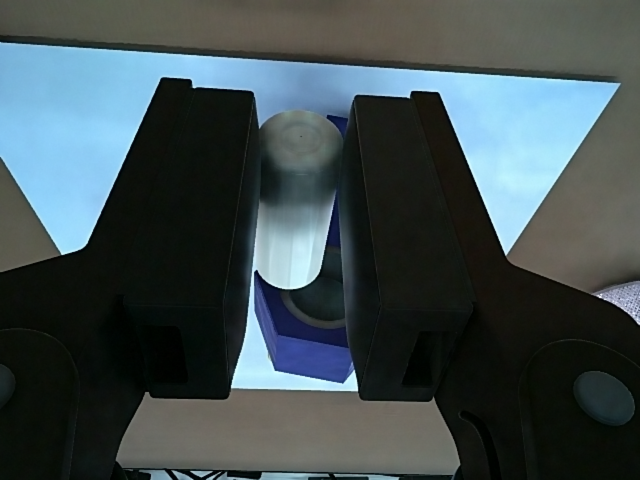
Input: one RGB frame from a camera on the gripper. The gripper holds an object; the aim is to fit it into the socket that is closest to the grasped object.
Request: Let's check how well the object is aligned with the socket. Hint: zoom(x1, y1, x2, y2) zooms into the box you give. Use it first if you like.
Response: zoom(60, 30, 400, 370)
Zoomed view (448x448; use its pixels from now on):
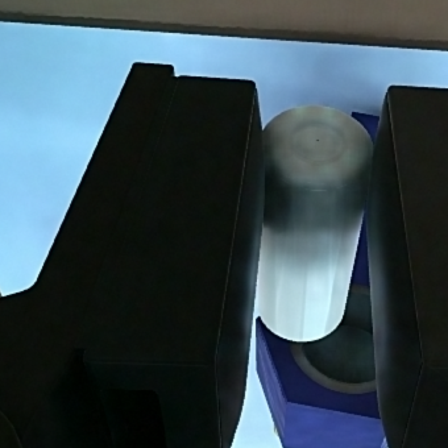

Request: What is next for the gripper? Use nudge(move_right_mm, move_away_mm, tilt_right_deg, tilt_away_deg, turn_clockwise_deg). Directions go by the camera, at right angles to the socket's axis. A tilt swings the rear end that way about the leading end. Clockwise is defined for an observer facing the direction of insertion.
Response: nudge(10.1, 4.3, 0, 1, 0)

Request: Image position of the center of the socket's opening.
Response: x=351, y=335

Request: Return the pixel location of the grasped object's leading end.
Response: x=301, y=304

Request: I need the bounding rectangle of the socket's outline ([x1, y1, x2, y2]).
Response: [299, 291, 403, 383]

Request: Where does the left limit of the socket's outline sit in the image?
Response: x=299, y=327

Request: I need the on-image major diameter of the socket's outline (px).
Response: 106 px

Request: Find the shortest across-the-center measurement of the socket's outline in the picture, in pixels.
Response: 90 px

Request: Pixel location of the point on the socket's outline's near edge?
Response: x=345, y=382

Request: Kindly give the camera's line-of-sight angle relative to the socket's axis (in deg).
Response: 31 degrees

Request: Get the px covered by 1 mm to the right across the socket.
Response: 5.1

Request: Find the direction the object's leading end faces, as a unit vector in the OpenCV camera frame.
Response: [-0.10, 0.57, 0.82]

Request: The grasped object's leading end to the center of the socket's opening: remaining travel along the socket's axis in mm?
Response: 14.9 mm

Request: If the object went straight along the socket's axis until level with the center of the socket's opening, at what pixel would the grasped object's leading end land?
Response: x=297, y=346

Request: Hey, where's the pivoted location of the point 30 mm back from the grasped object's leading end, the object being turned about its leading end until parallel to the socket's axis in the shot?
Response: x=311, y=186

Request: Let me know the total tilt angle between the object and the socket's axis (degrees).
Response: 1 degree
